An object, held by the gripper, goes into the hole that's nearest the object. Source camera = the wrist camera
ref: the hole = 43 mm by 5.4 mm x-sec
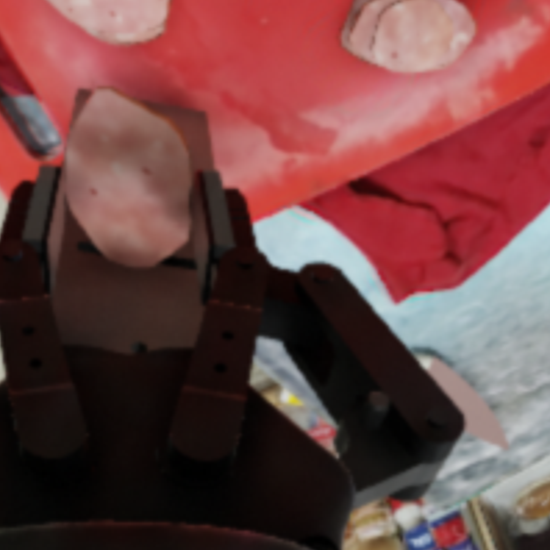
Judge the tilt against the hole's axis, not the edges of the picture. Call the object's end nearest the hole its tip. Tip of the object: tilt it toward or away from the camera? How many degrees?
Toward, 3°
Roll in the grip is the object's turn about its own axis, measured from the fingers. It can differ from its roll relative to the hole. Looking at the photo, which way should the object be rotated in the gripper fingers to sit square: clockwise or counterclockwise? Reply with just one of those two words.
counterclockwise
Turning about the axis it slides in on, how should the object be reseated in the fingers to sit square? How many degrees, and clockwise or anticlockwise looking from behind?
19 degrees anticlockwise
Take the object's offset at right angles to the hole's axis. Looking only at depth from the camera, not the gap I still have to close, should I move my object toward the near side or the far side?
Toward the far side.
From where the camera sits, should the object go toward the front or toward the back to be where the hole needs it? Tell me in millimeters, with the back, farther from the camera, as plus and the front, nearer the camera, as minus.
+10 mm
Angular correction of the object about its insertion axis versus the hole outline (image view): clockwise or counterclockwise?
counterclockwise
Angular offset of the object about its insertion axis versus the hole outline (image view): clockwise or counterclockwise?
clockwise
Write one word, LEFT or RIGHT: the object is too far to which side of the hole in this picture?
LEFT
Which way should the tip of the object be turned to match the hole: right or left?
Left
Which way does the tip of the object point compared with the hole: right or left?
Right
